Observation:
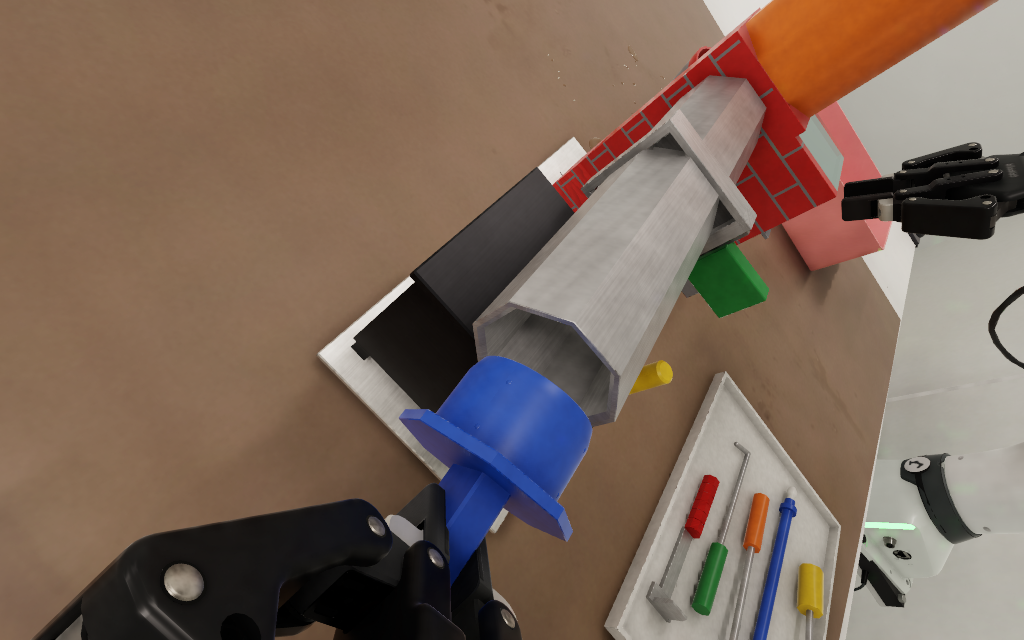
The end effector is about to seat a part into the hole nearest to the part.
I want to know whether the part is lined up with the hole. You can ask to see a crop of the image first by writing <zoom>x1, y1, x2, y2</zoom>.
<zoom>370, 230, 730, 590</zoom>
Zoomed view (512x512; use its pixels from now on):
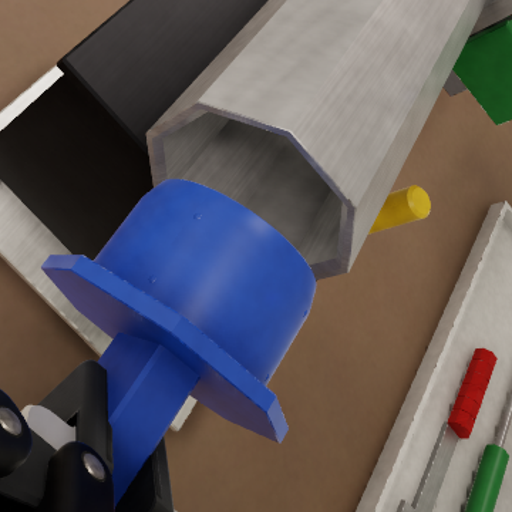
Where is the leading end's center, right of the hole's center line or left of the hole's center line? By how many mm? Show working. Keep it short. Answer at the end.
Leading end at (234, 238), hole at (244, 202)
Gap along the axis ≈ 11.1 mm
Pushed straight in, it lands at (255, 208)
Its miss has a component of 12.7 px right
Scale that way ≈ 3.93 px/mm
Offset = 12.7 / 3.93 = 3.2 mm
So: 3.2 mm right
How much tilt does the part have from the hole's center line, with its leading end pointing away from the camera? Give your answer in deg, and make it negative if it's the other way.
-16
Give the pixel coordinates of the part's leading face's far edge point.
(219, 259)
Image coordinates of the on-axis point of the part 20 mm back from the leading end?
(189, 306)
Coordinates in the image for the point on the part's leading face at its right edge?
(313, 294)
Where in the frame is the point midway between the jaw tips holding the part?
(93, 415)
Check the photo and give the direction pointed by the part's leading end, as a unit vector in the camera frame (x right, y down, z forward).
[0.56, -0.73, 0.40]
